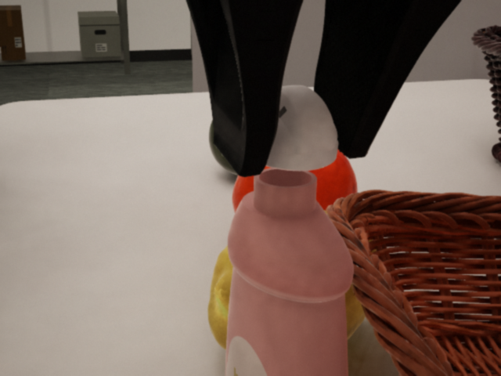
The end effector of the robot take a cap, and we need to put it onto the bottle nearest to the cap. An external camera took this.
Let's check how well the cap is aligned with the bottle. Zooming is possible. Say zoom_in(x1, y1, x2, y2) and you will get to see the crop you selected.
zoom_in(190, 80, 350, 240)
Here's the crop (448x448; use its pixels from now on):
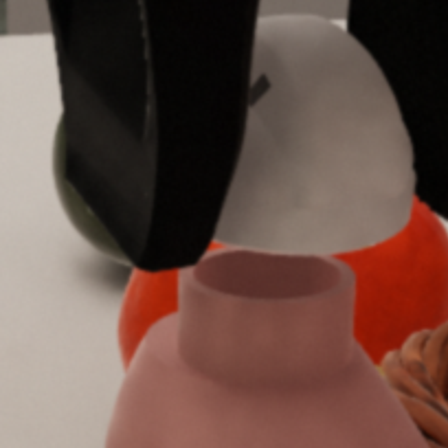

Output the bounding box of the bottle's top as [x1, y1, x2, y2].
[179, 244, 355, 303]

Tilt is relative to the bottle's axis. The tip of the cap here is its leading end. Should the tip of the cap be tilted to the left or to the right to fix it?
The tip should be tilted to the right.

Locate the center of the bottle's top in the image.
(266, 273)

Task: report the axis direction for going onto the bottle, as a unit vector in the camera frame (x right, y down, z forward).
[-0.01, 0.94, 0.35]

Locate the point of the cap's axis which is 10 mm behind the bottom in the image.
(284, 112)

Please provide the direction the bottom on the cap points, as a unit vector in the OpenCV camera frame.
[-0.08, 0.90, 0.43]

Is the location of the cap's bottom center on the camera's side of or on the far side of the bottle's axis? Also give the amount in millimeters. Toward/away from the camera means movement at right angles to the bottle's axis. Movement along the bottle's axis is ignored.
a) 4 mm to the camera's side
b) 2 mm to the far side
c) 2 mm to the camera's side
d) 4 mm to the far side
a

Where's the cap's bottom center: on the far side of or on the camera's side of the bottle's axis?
camera's side

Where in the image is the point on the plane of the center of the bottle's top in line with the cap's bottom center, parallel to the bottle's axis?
(271, 284)

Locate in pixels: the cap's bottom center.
(274, 203)

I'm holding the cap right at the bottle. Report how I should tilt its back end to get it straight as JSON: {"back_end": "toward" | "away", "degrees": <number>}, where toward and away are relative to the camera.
{"back_end": "away", "degrees": 5}

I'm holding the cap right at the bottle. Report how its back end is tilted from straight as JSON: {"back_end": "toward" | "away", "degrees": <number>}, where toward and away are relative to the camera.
{"back_end": "toward", "degrees": 5}

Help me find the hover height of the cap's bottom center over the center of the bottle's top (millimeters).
9

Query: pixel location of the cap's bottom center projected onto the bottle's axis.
(269, 192)

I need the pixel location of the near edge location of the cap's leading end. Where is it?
(271, 258)
